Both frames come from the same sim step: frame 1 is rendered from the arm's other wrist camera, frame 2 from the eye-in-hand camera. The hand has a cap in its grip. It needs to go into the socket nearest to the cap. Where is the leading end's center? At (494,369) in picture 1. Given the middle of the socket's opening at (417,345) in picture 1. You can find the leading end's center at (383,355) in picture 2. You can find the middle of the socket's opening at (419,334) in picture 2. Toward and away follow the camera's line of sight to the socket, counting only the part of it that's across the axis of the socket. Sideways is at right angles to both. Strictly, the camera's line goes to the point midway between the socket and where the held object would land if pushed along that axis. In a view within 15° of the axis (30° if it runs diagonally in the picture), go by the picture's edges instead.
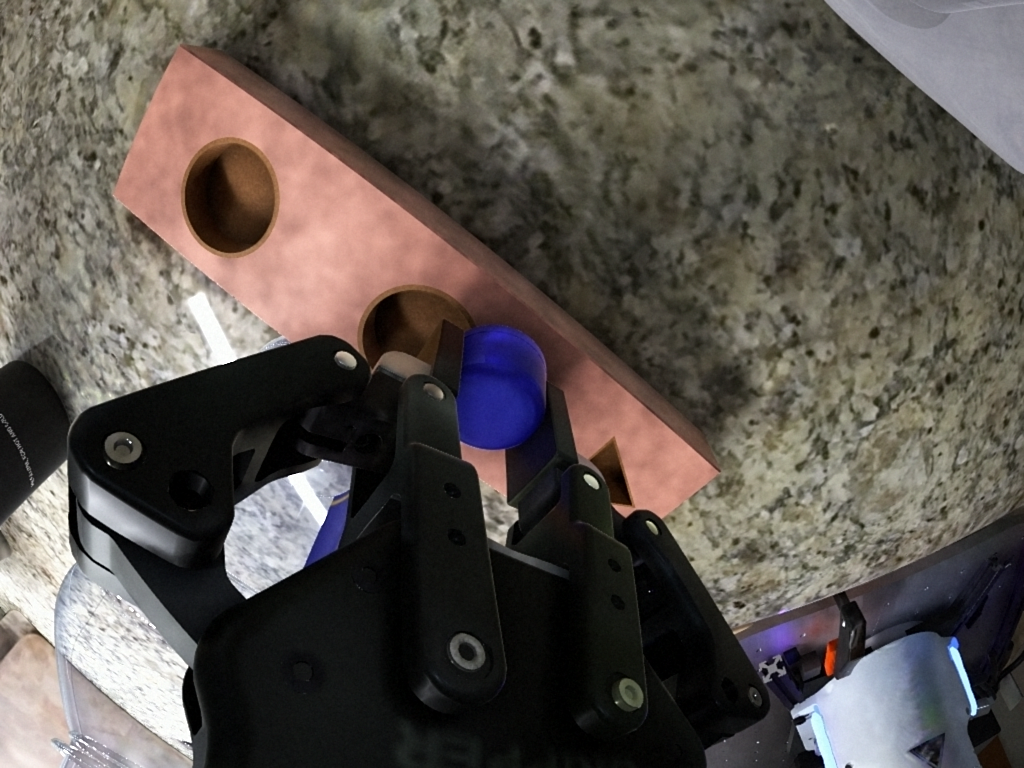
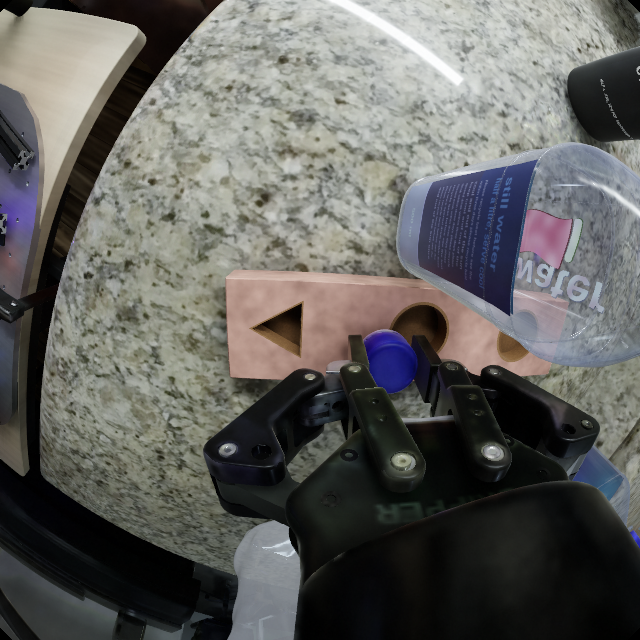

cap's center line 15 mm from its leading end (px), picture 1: (490,398)
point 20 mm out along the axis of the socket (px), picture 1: (401,374)
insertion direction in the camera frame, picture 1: [0.05, -0.46, 0.89]
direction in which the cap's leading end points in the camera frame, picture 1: [0.05, -0.56, 0.83]
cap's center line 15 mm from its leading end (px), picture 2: (388,365)
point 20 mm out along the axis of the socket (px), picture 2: (432,348)
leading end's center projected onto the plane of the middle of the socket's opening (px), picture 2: (381,351)
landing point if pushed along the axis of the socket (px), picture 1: (496,363)
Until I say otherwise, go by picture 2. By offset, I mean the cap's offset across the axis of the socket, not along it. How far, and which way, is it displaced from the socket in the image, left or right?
24.3 mm left
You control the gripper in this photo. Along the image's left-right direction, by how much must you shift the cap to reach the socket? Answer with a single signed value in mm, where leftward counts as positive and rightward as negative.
-24.3 mm
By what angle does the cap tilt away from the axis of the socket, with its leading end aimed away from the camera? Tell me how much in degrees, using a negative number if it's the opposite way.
6
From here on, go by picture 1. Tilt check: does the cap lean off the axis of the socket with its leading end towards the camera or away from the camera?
towards
